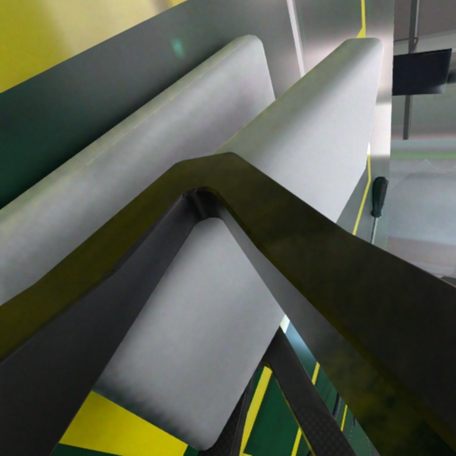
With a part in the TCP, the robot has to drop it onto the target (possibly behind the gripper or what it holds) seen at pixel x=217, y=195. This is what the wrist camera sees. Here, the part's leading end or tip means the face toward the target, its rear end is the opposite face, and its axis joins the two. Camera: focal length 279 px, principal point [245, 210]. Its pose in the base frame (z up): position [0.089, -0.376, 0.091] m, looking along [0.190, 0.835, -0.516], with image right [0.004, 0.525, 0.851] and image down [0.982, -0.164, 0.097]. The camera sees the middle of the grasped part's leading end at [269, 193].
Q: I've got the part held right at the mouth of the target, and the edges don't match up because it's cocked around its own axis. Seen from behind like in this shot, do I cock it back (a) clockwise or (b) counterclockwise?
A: b
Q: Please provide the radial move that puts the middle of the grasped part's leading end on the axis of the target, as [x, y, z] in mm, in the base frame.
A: [1.9, -3.7, 0.0]
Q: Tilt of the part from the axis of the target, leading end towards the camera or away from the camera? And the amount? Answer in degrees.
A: towards, 0.4 deg
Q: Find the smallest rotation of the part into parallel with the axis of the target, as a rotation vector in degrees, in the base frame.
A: [-1, -10, 0]
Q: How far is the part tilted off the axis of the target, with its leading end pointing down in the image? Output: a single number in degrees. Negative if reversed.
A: -10.2
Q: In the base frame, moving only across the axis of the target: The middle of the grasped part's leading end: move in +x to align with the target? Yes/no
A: yes
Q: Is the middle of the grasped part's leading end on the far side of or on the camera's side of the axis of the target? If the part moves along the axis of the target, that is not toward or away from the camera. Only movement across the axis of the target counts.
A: far side
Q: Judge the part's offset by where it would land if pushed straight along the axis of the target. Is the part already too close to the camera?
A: No
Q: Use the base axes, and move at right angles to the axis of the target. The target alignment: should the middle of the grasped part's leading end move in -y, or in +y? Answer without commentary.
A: -y
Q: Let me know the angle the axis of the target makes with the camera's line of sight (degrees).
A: 52.9 deg
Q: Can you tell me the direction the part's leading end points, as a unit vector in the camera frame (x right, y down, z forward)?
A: [-0.83, -0.27, 0.49]
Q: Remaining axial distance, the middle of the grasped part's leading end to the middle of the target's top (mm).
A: 22.8 mm
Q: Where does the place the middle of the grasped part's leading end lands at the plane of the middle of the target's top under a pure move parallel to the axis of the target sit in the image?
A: [222, 190]
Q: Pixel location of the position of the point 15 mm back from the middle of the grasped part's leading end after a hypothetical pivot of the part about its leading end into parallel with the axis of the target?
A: [307, 196]
